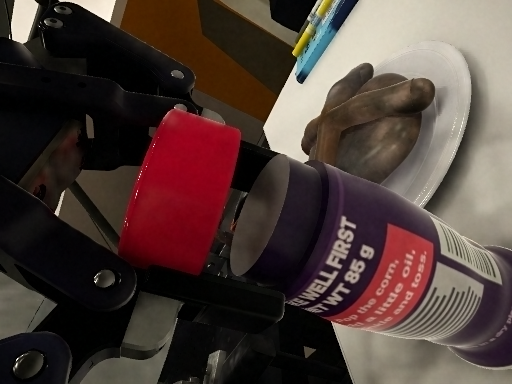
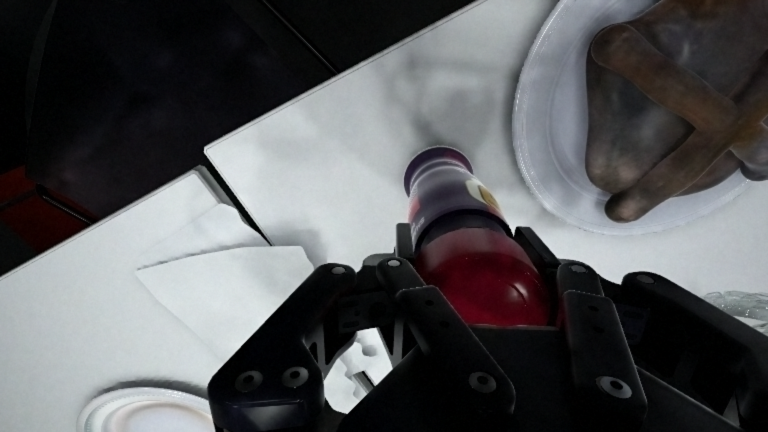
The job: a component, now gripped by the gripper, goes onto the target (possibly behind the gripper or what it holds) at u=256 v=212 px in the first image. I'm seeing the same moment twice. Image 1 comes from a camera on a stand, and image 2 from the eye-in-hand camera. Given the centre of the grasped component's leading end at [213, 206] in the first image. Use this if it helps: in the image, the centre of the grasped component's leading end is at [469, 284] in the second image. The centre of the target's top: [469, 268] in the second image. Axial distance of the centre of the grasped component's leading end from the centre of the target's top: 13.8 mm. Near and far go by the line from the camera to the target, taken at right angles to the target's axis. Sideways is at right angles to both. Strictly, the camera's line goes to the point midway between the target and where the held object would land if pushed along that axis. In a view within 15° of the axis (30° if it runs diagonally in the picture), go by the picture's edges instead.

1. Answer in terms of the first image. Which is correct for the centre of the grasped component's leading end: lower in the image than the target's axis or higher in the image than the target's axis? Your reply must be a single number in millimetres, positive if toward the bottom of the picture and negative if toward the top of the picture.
3
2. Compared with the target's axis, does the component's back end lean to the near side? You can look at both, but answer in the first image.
No
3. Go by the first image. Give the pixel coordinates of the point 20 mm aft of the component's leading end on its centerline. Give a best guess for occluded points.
[150, 187]
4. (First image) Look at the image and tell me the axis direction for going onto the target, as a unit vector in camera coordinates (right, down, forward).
[0.89, 0.37, 0.25]
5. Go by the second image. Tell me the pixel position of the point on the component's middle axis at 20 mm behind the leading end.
[479, 314]
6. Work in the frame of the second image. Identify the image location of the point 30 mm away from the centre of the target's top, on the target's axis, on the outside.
[485, 315]
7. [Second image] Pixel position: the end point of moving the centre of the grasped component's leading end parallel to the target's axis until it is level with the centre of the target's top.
[463, 264]
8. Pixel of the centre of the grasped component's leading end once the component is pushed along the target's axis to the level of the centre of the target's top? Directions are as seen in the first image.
[253, 222]
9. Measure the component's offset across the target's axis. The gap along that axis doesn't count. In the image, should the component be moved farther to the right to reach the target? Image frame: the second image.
Yes
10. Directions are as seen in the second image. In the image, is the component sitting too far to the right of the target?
No
